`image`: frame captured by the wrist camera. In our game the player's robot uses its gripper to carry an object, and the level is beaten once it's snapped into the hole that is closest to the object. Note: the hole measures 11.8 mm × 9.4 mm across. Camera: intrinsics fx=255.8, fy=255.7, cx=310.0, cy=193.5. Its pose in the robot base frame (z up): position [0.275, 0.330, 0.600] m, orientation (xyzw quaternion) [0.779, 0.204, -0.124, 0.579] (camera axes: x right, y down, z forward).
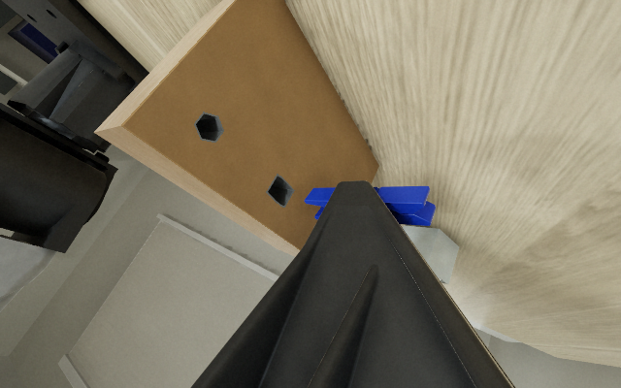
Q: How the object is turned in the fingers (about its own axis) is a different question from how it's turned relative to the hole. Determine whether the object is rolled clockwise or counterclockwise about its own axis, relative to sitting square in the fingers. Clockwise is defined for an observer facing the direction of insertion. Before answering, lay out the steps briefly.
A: Across its leading end, its midline runs from [308, 193] to [319, 213]
Square in the fingers, that would run from [306, 196] to [321, 210]
So it's rolled about 17° clockwise
Answer: clockwise

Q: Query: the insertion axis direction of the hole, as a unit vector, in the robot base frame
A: [-0.67, -0.74, 0.00]

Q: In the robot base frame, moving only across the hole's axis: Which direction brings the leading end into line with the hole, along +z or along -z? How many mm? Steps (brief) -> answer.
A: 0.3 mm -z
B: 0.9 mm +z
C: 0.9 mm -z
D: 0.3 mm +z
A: Move down in the image ≈ -2.4 mm, along [0.28, -0.25, 0.93]
Move farther from the camera ≈ -3.5 mm, along [0.69, -0.62, -0.38]
z: -2.4 × 0.93 + -3.5 × -0.38 = -0.9 mm
Answer: C

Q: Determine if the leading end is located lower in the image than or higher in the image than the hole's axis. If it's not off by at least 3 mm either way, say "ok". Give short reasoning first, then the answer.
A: Leading end at [314, 203], hole at [280, 191]
Gap along the axis ≈ 17.8 mm
Pushed straight in, it lands at [285, 197]
Its miss has a component of 5.4 px down in the image
Scale that way ≈ 2.22 px/mm
Offset = 5.4 / 2.22 = 2.4 mm
Answer: ok

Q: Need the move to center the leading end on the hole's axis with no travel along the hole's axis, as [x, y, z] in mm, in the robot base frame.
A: [-3.1, 2.8, -0.9]

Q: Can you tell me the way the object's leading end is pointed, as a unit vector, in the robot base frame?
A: [-0.63, -0.77, 0.13]

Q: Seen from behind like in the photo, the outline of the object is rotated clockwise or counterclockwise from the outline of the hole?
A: clockwise

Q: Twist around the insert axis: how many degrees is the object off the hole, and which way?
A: 17°, clockwise

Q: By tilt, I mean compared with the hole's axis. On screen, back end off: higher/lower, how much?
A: Higher, 8°

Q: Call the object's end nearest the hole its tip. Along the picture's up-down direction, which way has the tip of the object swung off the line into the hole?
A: Downward

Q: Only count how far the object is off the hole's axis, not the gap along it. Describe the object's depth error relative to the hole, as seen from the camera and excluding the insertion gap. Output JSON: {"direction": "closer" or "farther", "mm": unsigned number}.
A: {"direction": "farther", "mm": 3.5}

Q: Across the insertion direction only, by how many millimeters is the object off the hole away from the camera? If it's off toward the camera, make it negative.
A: +3.5 mm
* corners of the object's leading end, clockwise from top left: [313, 187], [324, 206], [315, 219], [303, 200]
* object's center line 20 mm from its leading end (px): [356, 204]
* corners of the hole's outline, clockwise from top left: [278, 175], [293, 189], [283, 207], [267, 193]
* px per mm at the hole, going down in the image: 2.2
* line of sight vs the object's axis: 49°
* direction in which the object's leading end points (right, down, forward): [-0.75, 0.01, 0.67]
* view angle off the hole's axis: 41°
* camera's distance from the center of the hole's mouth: 11.5 cm
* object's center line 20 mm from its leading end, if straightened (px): [355, 212]
